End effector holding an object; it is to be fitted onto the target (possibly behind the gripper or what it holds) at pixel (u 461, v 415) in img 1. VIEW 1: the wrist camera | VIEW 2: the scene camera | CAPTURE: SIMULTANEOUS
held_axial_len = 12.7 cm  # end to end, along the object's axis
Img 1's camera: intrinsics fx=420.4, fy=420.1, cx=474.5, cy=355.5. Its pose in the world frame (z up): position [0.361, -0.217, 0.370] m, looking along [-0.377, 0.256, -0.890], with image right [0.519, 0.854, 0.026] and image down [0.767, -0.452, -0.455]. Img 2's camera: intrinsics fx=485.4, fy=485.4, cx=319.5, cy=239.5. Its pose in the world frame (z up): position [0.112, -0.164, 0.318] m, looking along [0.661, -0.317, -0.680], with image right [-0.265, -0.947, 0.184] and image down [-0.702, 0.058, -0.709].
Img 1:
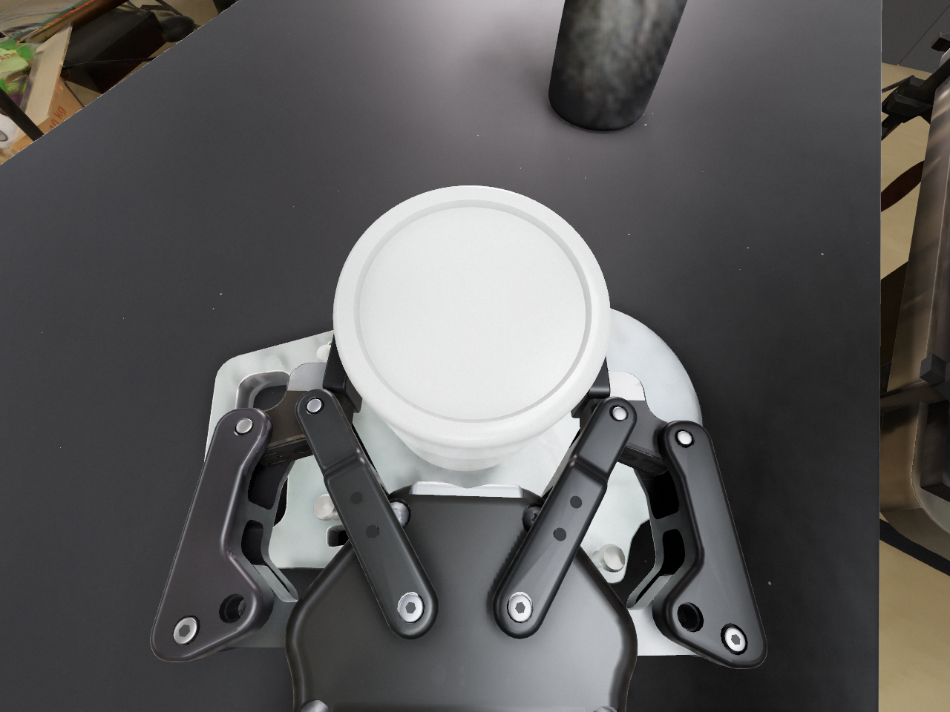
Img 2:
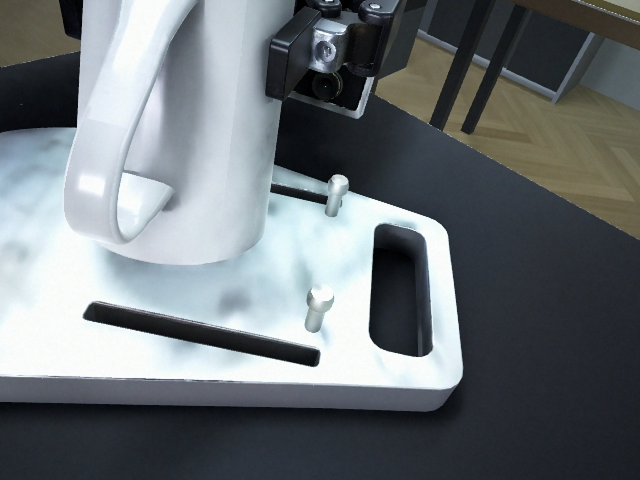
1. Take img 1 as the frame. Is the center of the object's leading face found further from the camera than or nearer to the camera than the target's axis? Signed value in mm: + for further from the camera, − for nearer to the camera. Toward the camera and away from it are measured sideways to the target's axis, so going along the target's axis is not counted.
8

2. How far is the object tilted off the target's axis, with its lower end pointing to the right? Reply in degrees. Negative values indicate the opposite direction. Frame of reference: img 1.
-1

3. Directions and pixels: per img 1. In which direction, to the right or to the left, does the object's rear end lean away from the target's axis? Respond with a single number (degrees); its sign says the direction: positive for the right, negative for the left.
1

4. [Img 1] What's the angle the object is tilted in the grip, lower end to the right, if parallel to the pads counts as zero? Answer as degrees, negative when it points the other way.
-1

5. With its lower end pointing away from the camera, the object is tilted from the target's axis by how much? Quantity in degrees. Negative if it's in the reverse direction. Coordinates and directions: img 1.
13

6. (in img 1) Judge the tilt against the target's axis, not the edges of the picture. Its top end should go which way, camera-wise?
Away from the camera.

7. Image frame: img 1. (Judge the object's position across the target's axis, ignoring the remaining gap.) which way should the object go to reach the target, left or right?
left

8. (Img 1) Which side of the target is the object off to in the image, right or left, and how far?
Right, 2 mm

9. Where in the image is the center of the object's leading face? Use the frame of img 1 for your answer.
(465, 389)

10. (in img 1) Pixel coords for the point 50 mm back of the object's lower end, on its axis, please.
(467, 369)

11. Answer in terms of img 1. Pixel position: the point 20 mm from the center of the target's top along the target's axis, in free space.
(461, 403)

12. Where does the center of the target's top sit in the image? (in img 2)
(187, 235)

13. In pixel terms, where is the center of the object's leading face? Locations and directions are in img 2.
(174, 213)

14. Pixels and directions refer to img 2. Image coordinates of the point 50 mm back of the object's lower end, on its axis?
(184, 108)

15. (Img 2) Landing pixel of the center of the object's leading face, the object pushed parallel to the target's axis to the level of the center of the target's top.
(175, 244)

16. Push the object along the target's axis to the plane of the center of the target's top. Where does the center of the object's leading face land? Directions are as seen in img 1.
(465, 402)

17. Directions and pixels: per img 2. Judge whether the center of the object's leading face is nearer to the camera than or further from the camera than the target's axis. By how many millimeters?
Nearer, 6 mm

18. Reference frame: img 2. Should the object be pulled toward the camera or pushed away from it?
pushed
